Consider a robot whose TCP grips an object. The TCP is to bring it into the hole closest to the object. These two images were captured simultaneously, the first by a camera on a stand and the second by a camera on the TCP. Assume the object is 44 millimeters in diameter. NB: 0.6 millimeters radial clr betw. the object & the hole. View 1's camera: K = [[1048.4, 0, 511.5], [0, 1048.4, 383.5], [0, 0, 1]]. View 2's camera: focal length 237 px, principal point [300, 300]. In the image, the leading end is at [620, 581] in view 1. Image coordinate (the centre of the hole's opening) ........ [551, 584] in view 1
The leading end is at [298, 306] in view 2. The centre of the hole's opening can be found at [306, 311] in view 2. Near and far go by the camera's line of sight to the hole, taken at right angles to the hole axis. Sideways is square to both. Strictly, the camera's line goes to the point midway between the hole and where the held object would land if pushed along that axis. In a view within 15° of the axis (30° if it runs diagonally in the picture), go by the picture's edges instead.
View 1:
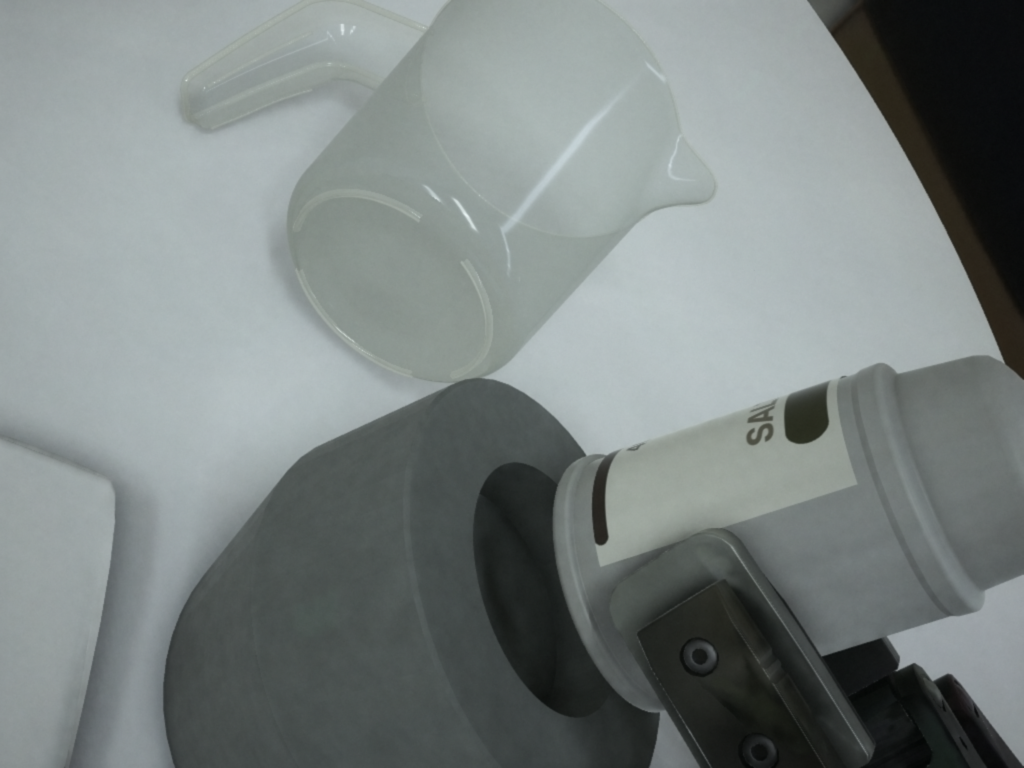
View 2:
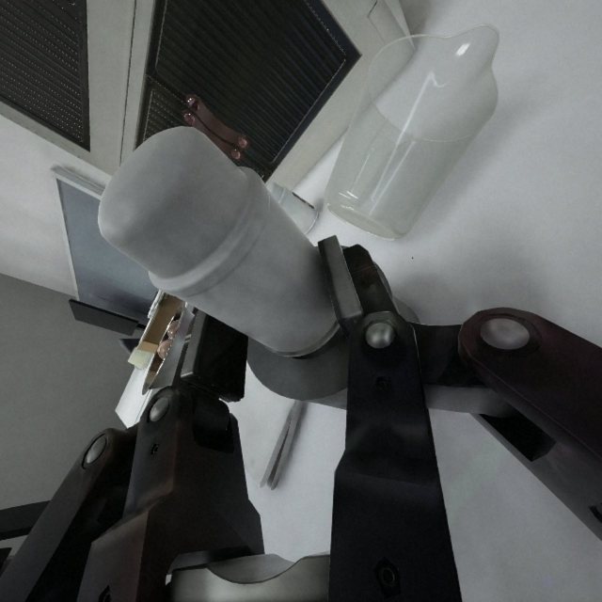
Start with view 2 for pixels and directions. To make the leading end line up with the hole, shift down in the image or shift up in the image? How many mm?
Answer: 0 mm
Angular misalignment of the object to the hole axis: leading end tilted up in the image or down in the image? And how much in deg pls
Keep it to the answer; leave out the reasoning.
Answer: 0.4° up
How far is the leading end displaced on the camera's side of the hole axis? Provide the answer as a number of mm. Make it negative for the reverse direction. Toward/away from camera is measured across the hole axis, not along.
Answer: 4
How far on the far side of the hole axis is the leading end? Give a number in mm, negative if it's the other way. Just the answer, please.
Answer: -4
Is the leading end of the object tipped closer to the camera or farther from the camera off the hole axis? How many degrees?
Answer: 0.6° farther
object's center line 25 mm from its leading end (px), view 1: [756, 540]
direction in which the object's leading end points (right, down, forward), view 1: [-0.82, 0.35, 0.46]
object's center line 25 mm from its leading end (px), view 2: [265, 278]
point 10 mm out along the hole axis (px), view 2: [296, 303]
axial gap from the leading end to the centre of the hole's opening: 12 mm
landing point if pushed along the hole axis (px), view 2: [310, 316]
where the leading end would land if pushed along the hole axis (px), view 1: [561, 600]
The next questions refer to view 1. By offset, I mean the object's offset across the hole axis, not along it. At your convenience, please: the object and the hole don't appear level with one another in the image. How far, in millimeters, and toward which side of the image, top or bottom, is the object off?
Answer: Toward the bottom, 3 mm
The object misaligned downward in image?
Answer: Yes
